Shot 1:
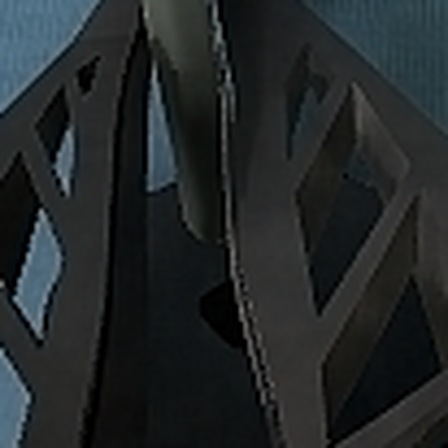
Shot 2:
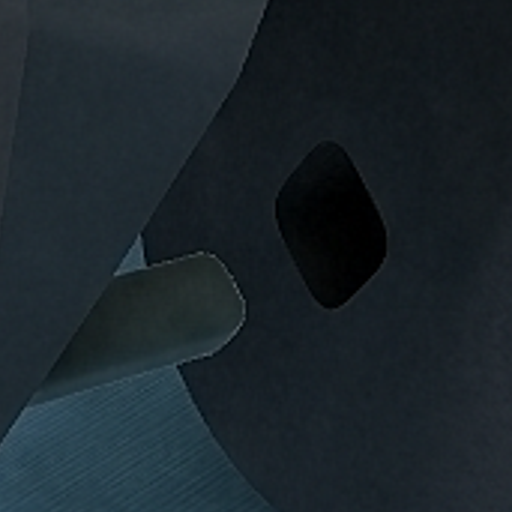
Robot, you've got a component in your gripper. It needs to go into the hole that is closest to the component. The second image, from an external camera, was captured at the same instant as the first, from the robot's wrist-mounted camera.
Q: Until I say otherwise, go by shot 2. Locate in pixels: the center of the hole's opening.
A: (328, 226)
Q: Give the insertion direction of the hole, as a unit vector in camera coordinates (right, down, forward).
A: [0.82, -0.20, 0.54]
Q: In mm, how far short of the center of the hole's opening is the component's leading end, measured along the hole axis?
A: 13.6 mm
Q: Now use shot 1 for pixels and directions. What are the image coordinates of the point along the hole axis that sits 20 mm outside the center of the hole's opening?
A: (234, 212)
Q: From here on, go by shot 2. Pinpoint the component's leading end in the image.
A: (220, 299)
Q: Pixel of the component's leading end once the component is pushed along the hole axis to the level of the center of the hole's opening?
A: (354, 270)
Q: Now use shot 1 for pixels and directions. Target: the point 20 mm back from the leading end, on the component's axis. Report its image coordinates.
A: (196, 112)
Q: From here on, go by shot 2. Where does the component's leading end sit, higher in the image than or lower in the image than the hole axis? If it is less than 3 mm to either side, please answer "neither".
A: lower
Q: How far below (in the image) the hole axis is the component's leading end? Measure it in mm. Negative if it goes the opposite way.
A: 4.0
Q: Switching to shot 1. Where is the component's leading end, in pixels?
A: (217, 227)
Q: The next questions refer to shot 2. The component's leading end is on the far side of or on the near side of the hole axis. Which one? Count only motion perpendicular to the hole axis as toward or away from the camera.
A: near side
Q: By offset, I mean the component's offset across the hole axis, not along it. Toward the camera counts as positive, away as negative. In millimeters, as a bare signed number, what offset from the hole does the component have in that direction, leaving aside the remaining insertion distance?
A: 2.1
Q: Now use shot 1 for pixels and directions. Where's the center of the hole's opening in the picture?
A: (248, 307)
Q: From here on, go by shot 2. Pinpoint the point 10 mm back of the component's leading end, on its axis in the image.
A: (113, 329)
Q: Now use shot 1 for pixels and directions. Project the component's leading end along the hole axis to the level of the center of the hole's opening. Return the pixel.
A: (227, 289)
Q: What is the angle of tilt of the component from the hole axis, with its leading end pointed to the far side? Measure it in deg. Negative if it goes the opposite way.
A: -3
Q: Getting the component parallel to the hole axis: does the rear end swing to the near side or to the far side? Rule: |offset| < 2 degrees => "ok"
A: near side
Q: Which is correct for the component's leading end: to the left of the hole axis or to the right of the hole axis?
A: left
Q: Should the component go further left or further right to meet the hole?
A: right
